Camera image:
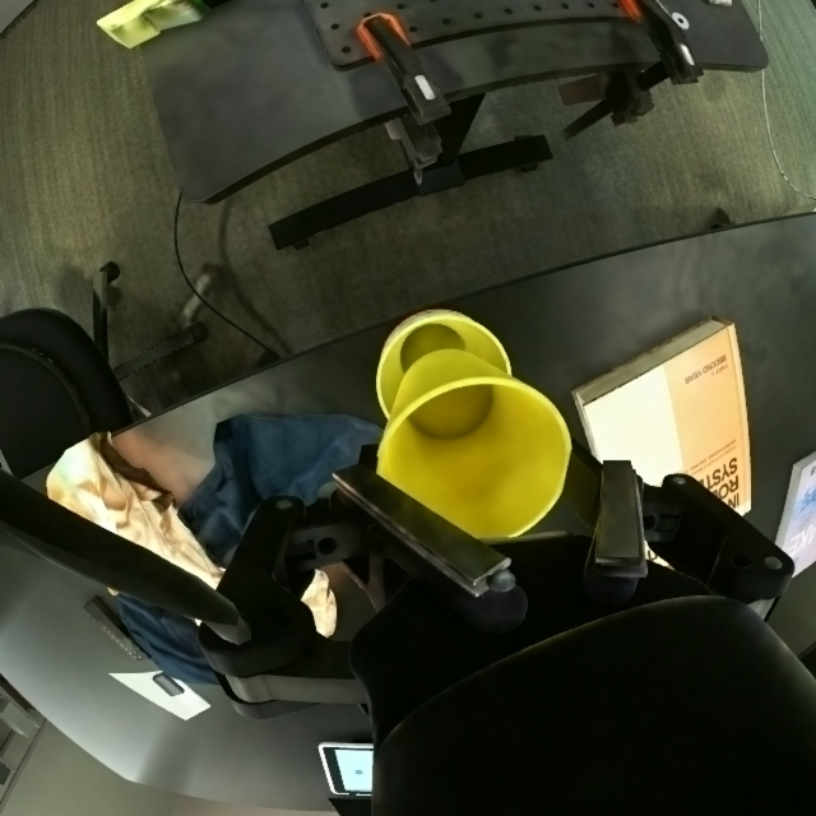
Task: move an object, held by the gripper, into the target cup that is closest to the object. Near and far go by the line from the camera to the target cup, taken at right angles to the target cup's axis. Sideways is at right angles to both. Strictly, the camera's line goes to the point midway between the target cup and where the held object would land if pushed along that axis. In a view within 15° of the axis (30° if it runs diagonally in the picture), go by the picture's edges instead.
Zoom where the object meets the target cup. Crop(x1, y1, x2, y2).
crop(340, 260, 580, 500)
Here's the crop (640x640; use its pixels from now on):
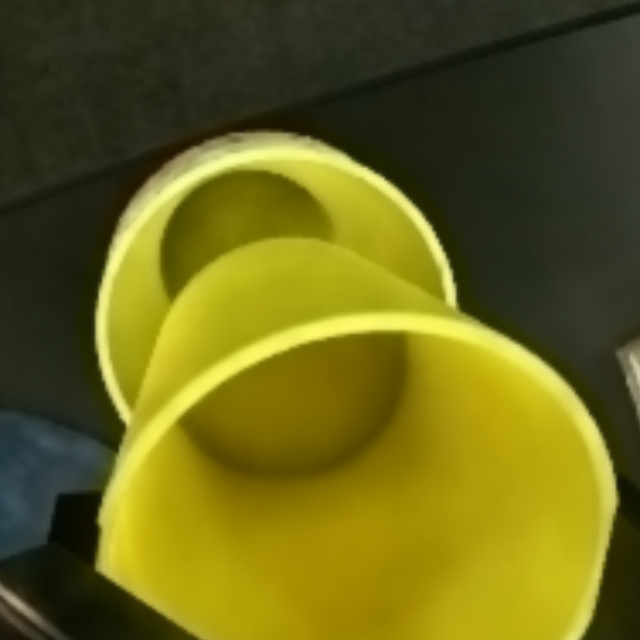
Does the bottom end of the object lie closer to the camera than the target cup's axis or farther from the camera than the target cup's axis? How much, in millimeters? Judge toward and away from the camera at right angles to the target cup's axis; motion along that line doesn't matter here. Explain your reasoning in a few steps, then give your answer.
Leading end at [285, 362], target cup at [280, 331]
Gap along the axis ≈ 3.0 mm
Pushed straight in, it lands at [284, 358]
Its miss has a component of 26.6 px farther from the camera
Scale that way ≈ 4.45 px/mm
Offset = 26.6 / 4.45 = 6.0 mm
Final answer: farther, 6.0 mm
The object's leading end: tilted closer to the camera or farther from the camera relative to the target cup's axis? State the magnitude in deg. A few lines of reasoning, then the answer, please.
If it were straight, the object would be seen about 18° from end-on
It's seen about 23° from end-on
Its tail end leans 23 - 18 = 5° farther from the camera, so its leading end points closer to the camera
Final answer: closer, 5°
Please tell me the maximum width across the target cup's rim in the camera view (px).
342 px
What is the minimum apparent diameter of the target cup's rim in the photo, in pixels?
323 px
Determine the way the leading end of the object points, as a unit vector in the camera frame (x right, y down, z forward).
[-0.05, -0.39, 0.92]
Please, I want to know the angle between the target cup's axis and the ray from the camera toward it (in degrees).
16°
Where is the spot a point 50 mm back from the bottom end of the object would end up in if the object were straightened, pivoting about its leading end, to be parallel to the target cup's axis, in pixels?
[318, 448]
